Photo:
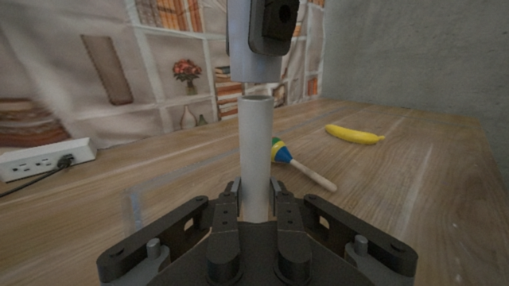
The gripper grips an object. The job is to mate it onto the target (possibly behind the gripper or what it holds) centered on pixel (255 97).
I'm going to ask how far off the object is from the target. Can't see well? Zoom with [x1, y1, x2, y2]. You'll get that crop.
[190, 40, 290, 140]
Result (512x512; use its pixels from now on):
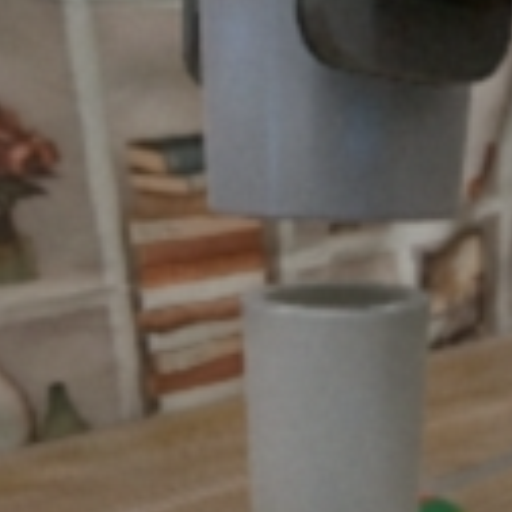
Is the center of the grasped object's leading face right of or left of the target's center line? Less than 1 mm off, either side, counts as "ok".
ok
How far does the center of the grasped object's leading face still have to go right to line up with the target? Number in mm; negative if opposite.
0
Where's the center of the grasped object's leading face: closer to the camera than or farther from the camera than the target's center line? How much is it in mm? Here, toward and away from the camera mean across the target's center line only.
Unclear from this view: somewhere between 5 mm closer and 10 mm farther. I'd look again from closer, or from another side.
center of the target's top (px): [335, 293]
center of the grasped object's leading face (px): [334, 213]
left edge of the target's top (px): [240, 294]
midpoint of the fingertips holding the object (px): [323, 28]
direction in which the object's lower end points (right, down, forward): [-0.02, 0.90, 0.43]
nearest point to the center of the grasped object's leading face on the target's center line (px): [335, 213]
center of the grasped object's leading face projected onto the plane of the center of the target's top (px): [334, 293]
